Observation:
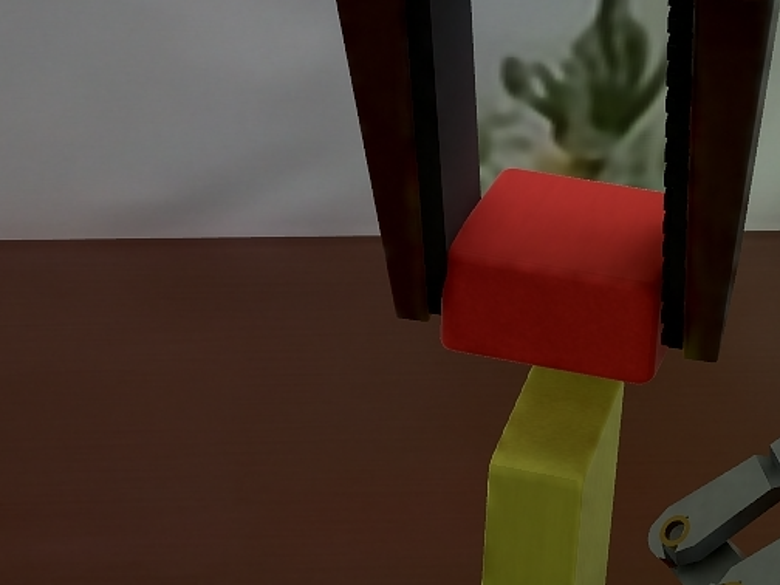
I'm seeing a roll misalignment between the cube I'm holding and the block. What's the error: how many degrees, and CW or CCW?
2° CW

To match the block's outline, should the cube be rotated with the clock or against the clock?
against

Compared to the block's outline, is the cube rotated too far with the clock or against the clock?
with

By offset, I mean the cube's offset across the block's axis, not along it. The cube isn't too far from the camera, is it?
Yes, it is.

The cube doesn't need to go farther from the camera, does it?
No, it doesn't.

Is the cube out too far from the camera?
Yes

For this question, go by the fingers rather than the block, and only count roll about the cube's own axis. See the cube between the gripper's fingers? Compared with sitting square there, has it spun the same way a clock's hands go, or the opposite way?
It has spun the same way as a clock's hands, by 4°.

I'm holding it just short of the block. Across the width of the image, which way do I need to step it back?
To the left.

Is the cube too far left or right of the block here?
right

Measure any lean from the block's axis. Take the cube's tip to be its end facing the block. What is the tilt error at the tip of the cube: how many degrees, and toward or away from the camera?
5° toward the camera

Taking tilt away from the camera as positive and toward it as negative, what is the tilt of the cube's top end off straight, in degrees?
+5°
